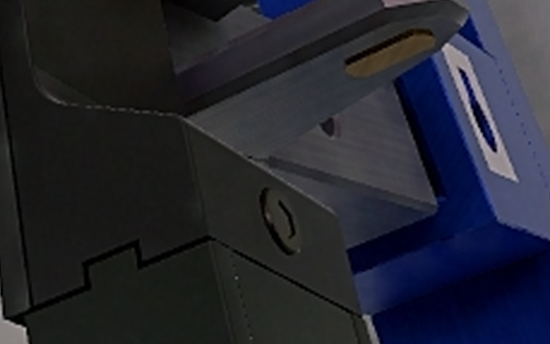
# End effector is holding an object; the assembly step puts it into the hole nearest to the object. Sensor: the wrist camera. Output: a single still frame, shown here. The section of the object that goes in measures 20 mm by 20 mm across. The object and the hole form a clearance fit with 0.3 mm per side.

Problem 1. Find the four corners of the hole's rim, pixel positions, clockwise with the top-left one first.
(248, 110), (387, 49), (443, 196), (297, 254)
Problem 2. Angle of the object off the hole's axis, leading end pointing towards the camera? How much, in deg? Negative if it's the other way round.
3.6
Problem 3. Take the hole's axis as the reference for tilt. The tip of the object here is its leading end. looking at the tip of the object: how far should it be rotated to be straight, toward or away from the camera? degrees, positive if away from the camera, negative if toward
+3.6°
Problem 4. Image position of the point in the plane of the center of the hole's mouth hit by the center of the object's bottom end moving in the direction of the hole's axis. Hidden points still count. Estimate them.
(358, 173)
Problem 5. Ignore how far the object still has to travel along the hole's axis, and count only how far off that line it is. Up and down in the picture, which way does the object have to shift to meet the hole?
Up
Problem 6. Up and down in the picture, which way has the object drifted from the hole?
Down
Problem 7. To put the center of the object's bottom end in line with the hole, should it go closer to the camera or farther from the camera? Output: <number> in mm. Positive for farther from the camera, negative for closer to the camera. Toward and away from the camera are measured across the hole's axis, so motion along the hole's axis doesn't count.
3.2
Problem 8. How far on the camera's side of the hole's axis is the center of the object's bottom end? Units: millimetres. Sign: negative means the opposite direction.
3.2
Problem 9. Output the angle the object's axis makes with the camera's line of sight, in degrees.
23.7 degrees
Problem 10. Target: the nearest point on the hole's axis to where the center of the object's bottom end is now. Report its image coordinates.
(330, 147)
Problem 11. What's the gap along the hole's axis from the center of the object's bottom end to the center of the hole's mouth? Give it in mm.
4.5 mm
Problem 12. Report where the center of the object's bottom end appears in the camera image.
(347, 169)
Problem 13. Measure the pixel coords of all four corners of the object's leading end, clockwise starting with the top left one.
(259, 129), (390, 70), (442, 212), (304, 267)
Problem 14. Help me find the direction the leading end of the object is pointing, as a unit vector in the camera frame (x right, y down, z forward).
[0.55, 0.17, 0.82]
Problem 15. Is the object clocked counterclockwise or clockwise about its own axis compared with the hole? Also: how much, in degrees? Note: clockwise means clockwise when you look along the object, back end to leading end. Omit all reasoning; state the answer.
Clockwise, 0.2 degrees
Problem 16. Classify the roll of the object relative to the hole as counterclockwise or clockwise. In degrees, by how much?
Clockwise, 0.2 degrees
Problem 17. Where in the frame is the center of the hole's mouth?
(342, 152)
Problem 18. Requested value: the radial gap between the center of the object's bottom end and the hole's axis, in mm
3.7 mm
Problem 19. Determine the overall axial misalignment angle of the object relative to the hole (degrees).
3.7 degrees
